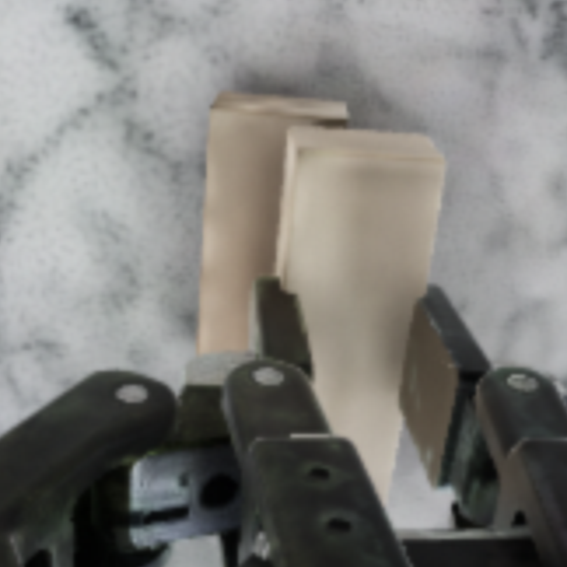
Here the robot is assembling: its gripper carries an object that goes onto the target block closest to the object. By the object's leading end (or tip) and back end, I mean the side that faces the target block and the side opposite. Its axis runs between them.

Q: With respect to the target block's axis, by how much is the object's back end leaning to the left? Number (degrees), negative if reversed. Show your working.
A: Leading end at (335,320)
10 mm back along its center line: (342,346)
If it were straight, that would be at (335,344)
The difference has a component of 7.2 px to the right
At about 5.52 px/mm, that's 7.2 / 5.52 = 1.3 mm
Its back end leans asin(1.3 / 10) = 7° that way, so its leading end points to the left
Answer: -7
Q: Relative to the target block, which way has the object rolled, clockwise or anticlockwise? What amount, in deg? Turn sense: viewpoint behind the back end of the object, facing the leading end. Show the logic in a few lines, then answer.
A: Across its leading end, its midline runs from (270,318) to (399,323)
Matched to the target block, that would run from (270,318) to (399,322)
So it's rolled about 0°
Answer: 0°
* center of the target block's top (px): (263,304)
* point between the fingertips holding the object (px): (340,327)
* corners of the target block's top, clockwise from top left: (207,105), (351,117), (310,473), (189,460)
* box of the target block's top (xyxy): [189, 105, 351, 473]
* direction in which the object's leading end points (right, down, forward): [-0.02, -0.44, 0.90]
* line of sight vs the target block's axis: 25°
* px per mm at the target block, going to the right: 5.2
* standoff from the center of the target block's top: 2.6 mm
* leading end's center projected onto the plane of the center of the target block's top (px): (335,314)
